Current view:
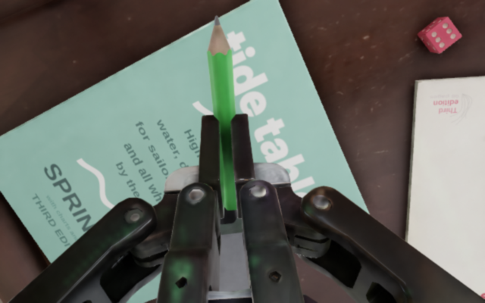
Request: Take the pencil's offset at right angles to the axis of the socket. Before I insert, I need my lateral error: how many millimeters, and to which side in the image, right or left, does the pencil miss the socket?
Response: 3.5 mm, right
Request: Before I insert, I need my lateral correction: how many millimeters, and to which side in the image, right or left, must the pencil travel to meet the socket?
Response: 3.5 mm, left
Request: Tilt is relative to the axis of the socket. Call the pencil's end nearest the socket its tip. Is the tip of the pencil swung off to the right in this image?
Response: No.
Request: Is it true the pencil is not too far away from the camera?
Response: No
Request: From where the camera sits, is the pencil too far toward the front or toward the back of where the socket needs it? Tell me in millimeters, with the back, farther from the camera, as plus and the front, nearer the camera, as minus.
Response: +1.7 mm
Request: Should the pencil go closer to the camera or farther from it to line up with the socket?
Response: Closer
